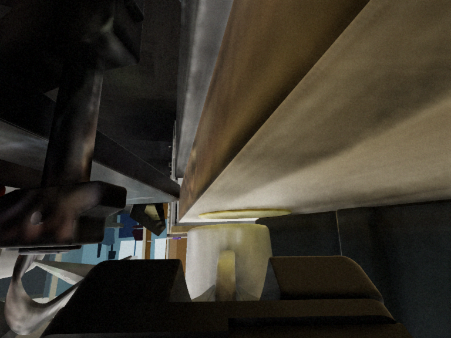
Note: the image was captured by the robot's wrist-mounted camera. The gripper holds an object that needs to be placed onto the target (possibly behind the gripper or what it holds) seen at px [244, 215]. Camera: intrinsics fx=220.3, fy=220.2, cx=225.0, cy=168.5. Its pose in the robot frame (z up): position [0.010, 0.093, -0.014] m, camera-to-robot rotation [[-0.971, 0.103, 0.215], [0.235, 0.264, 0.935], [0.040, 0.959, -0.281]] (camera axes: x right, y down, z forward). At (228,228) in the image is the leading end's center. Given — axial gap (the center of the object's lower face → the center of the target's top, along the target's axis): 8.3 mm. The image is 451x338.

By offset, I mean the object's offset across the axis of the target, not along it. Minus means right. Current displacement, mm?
14.4 mm
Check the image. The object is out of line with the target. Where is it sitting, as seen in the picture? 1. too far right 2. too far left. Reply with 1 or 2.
2
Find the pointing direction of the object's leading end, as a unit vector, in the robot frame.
[0.02, 0.08, -1.00]
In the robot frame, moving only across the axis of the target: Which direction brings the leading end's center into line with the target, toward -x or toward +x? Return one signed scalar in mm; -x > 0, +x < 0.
+20.0
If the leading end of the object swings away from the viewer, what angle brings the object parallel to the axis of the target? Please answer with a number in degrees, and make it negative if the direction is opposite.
-4
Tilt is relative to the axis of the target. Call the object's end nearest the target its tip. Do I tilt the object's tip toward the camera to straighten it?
Yes.
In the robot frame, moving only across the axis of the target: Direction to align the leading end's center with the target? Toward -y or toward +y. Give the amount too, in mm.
Can't tell exactly from this view: probably between 42.0 mm -y and 22.0 mm -y. I'd look again from closer, or from another side.
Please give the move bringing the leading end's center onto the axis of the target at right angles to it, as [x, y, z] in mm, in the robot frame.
[-20.0, -27.6, 0.0]
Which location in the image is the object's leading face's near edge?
(226,223)
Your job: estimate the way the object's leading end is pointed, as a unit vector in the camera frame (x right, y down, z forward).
[-0.04, -0.93, 0.36]
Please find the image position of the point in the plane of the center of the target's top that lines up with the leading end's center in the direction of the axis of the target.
(227,219)
